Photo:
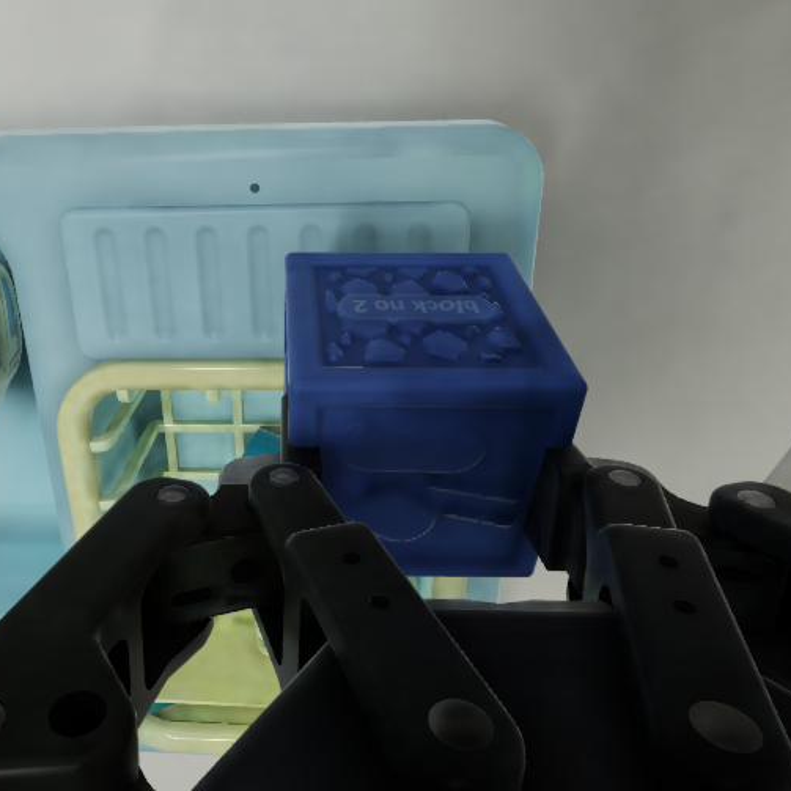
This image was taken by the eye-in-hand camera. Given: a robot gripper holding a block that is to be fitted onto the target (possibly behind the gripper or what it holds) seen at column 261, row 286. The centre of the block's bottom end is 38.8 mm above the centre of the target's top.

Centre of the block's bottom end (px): [387, 342]
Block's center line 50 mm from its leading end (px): [420, 479]
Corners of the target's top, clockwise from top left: [55, 209], [471, 199], [460, 361], [78, 362]
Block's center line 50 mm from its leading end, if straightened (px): [406, 442]
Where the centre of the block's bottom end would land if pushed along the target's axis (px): [378, 292]

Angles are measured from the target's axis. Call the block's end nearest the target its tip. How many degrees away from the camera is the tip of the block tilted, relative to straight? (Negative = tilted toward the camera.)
-11°

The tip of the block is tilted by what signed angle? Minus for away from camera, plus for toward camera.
+11°

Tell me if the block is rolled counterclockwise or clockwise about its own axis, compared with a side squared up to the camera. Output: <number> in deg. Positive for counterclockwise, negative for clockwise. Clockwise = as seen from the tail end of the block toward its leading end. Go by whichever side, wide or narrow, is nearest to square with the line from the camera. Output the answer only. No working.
-16

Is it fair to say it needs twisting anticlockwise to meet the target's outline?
Yes

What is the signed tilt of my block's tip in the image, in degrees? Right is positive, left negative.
-4°

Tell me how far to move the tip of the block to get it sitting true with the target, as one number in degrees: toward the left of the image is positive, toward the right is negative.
-4°

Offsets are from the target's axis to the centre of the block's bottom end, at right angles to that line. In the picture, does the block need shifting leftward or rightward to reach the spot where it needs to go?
It needs shifting leftward.

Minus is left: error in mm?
36 mm
